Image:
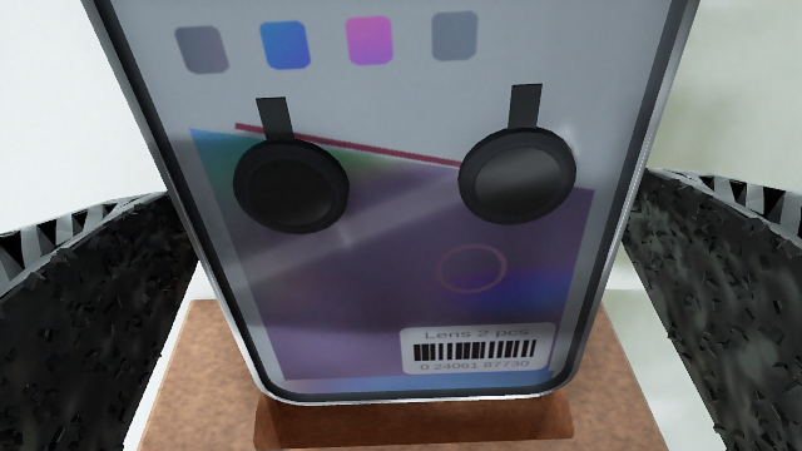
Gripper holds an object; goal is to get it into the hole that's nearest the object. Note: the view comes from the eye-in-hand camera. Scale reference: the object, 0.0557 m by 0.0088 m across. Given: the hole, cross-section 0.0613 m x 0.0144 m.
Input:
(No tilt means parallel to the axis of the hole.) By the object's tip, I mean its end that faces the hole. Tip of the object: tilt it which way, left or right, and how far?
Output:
3° to the left
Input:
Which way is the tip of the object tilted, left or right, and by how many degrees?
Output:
Right, 3 degrees
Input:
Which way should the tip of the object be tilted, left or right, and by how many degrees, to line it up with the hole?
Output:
Left, 3 degrees
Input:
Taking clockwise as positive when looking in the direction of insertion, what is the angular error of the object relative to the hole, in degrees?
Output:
2°
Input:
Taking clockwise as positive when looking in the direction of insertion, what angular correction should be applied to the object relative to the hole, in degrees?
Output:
-2°
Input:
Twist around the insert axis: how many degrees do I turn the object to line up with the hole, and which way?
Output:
2°, counterclockwise
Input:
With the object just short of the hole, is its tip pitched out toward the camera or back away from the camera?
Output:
Back away from the camera
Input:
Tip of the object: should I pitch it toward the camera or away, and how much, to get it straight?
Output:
Toward, 2°
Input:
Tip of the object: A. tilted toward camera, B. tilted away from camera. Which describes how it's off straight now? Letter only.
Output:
B
